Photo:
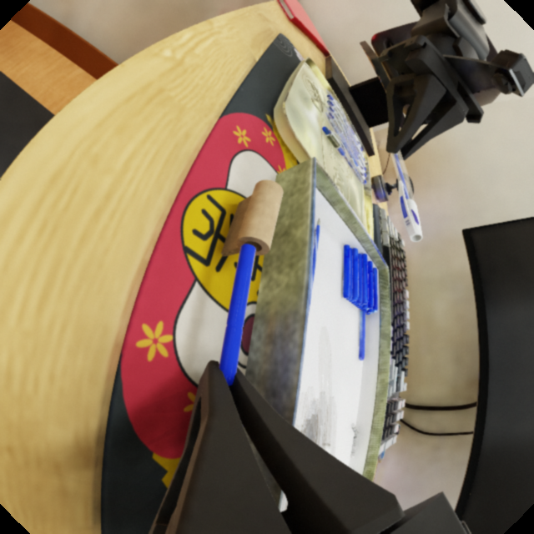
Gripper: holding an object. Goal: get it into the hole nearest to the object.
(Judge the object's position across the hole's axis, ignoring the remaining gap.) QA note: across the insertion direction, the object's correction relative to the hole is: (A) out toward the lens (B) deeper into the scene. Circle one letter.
B
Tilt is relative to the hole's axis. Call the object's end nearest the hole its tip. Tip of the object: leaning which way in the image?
Left
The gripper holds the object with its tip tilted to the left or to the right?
The tip is tilted to the left.
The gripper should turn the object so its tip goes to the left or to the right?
So the tip goes to the right.
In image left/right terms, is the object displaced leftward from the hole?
Yes
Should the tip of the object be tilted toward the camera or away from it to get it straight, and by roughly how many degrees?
Away from the camera, 3°
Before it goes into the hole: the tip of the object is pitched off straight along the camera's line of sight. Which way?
Toward the lens
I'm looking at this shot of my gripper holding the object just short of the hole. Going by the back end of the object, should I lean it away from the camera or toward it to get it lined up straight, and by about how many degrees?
Toward the camera, 3°
